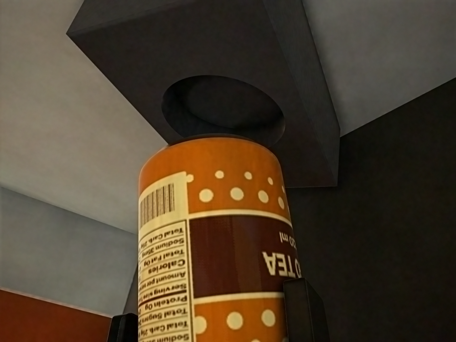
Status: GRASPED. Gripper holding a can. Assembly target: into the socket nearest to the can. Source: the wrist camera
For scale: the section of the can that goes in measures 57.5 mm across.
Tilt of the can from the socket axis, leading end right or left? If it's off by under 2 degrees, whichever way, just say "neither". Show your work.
Leading end at (209,164)
50 mm back along its center line: (221,286)
If it were straight, that would be at (180,284)
The difference has a component of 40.2 px right
At about 2.81 px/mm, that's 40.2 / 2.81 = 14.3 mm
Its back end leans asin(14.3 / 50) = 17° that way, so its leading end points left
Final answer: Left
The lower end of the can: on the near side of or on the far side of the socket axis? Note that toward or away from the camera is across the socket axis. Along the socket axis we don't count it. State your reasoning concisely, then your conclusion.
Leading end at (209,164), socket at (222,119)
Gap along the axis ≈ 29.0 mm
Pushed straight in, it lands at (222,109)
Its miss has a component of 10.0 px to the near side
Scale that way ≈ 1.29 px/mm
Offset = 10.0 / 1.29 = 7.8 mm
Final answer: Near side
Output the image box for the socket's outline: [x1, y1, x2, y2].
[161, 75, 285, 153]
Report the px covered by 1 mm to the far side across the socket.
1.2
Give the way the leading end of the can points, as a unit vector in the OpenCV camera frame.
[-0.11, -0.88, 0.46]
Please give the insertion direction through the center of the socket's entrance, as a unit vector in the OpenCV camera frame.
[0.18, -0.86, 0.47]
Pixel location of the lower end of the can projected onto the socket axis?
(209,173)
